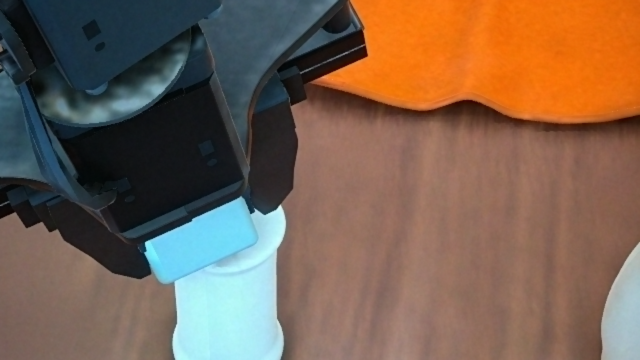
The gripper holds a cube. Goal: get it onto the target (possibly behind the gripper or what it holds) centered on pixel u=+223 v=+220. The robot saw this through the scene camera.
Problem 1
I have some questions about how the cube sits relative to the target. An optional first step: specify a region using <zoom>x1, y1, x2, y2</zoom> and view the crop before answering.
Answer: <zoom>20, 10, 370, 360</zoom>
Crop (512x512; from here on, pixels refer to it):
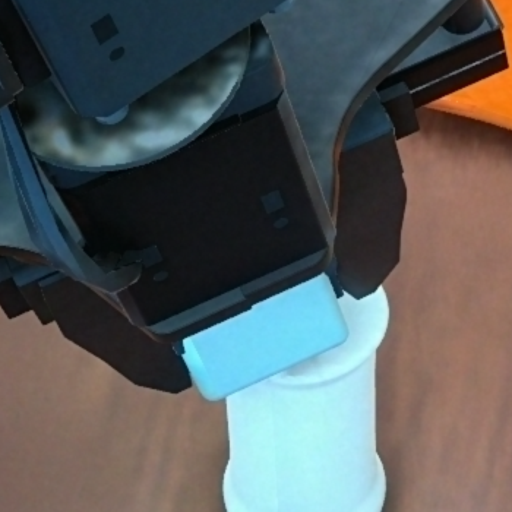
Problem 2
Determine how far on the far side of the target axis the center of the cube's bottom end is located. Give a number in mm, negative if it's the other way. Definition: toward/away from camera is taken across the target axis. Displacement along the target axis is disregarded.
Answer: -5
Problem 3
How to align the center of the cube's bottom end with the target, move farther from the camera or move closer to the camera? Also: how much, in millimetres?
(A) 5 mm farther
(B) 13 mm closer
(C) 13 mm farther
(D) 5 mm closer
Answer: A
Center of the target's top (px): (297, 308)
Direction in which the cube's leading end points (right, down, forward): [0.21, 0.62, 0.76]
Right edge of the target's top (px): (389, 303)
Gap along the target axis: 3 mm
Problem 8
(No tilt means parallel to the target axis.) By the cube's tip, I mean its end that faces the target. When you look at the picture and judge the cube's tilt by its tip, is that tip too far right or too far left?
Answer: The tip is too far right.
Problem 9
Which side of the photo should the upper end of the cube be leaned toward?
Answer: The right.
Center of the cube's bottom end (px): (257, 321)
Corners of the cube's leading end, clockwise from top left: (163, 300), (303, 237), (355, 344), (209, 410)
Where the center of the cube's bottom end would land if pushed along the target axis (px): (258, 334)
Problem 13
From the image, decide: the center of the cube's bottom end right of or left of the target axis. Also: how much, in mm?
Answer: 6 mm left
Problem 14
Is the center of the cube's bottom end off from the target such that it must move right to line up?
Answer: Yes
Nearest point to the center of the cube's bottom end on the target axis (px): (296, 295)
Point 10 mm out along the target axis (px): (295, 266)
